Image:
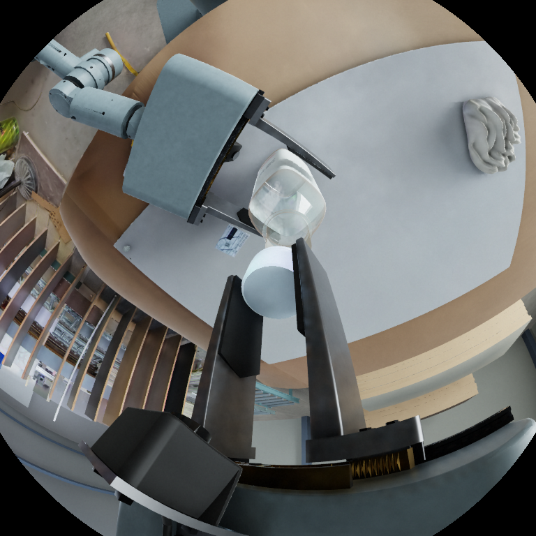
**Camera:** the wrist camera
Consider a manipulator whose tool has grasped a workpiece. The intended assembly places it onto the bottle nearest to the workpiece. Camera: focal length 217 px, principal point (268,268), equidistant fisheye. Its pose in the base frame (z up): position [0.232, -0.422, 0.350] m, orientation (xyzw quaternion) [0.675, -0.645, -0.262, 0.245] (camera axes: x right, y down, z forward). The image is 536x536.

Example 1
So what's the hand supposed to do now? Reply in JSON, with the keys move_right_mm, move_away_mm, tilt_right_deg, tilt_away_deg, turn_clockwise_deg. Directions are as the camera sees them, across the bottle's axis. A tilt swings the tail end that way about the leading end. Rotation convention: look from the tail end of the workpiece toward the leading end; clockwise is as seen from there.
{"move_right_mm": 6.3, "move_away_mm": 1.5, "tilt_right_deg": 7, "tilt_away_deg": 13, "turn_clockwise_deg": 0}

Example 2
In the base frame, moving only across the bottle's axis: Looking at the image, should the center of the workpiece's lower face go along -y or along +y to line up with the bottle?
-y

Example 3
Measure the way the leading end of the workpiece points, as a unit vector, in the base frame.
[-0.21, -0.14, -0.97]

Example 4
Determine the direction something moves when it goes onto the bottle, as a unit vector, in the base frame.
[0.00, 0.00, -1.00]
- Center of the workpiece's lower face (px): (279,274)
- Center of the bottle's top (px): (288,247)
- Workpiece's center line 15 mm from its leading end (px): (276,288)
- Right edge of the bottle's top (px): (311,246)
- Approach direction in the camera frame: [0.04, -0.67, 0.74]
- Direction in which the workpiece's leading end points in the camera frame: [0.17, -0.49, 0.86]
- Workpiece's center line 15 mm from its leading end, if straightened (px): (279,293)
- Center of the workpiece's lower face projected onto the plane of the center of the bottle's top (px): (279,246)
